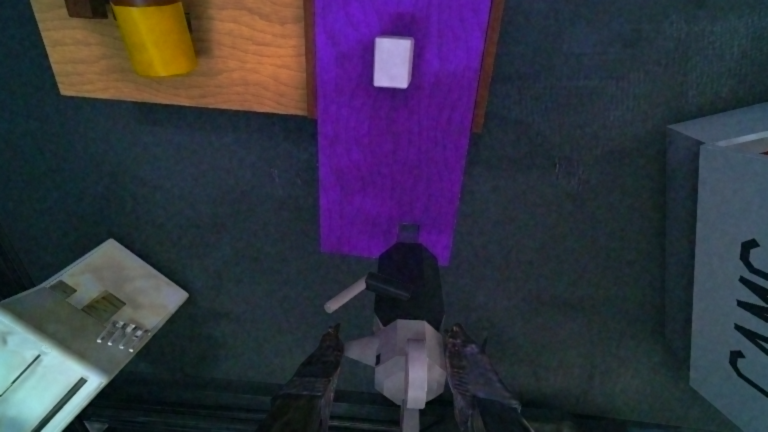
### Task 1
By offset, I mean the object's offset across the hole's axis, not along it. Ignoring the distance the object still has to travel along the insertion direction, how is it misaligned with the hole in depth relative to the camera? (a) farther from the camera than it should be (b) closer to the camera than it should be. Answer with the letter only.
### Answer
b
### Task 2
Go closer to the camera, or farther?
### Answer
Farther.
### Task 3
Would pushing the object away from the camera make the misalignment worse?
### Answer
No
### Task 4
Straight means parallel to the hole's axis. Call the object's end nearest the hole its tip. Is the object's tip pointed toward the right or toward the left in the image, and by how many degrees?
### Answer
Toward the left, 5°
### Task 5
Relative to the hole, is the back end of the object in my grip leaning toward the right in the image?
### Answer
Yes
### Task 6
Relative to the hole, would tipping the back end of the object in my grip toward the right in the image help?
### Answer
No
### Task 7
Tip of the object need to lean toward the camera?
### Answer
No
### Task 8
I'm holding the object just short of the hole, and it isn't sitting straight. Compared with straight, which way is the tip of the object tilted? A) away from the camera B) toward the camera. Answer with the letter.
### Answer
B
